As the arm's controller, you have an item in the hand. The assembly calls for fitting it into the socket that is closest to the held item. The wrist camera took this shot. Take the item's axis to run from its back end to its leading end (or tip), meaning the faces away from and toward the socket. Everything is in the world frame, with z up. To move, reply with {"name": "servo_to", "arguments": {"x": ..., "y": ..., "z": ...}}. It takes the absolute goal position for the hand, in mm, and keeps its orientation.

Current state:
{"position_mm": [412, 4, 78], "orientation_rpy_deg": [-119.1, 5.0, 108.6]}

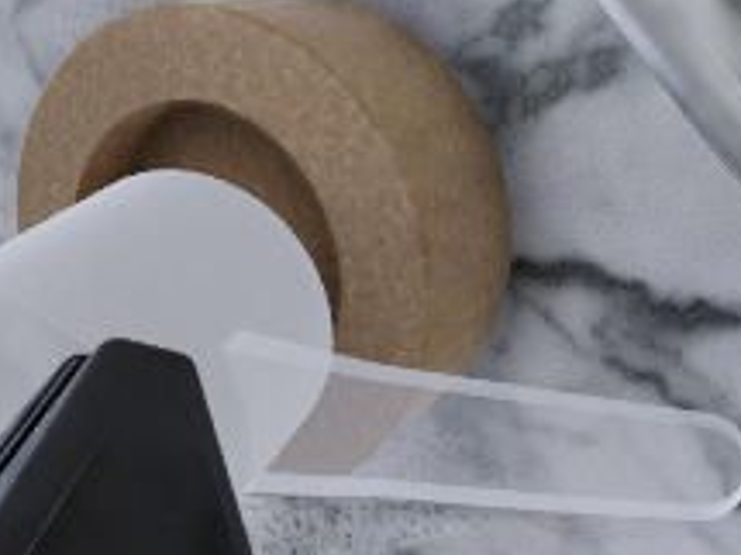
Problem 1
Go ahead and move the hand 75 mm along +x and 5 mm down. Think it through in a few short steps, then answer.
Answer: Now at [412, 4, 78]
Move by [75, 0, -5]
x: 412 + 75 = 487
y: 4 + 0 = 4
z: 78 - 5 = 73
Answer: {"name": "servo_to", "arguments": {"x": 487, "y": 4, "z": 73}}
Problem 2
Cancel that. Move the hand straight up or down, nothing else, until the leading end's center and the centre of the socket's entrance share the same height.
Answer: {"name": "servo_to", "arguments": {"x": 412, "y": 4, "z": 73}}
